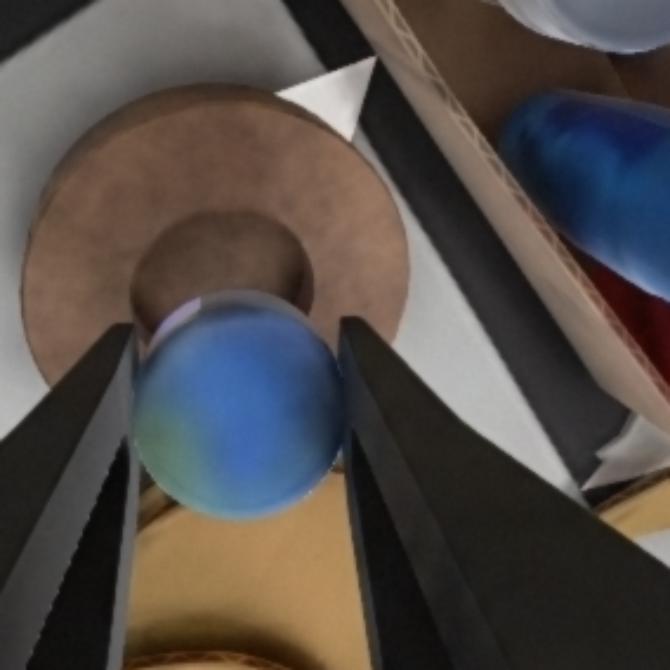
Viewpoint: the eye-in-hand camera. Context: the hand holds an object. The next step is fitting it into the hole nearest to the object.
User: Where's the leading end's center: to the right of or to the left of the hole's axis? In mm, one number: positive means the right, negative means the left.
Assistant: -2.3
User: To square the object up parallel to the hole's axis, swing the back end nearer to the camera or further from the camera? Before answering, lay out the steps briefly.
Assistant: Leading end at (237, 387)
10 mm back along its center line: (240, 409)
If it were straight, that would be at (249, 426)
The difference has a component of 17.3 px nearer to the camera
At about 6.45 px/mm, that's 17.3 / 6.45 = 2.7 mm
Its back end leans asin(2.7 / 10) = 16° that way, so its leading end points further from the camera
So: Further
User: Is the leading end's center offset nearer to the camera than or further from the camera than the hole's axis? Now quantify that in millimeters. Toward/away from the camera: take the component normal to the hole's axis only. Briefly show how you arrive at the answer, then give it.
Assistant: Leading end at (237, 387), hole at (223, 294)
Gap along the axis ≈ 14.0 mm
Pushed straight in, it lands at (223, 341)
Its miss has a component of 44.0 px further from the camera
Scale that way ≈ 5.66 px/mm
Offset = 44.0 / 5.66 = 7.8 mm
So: 7.8 mm further
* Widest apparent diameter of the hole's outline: 188 px
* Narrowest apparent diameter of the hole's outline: 168 px
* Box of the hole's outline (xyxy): [129, 206, 313, 378]
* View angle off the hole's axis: 26°
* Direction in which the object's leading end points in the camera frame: [-0.06, -0.05, 1.00]
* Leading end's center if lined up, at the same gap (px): (238, 336)
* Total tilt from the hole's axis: 16°
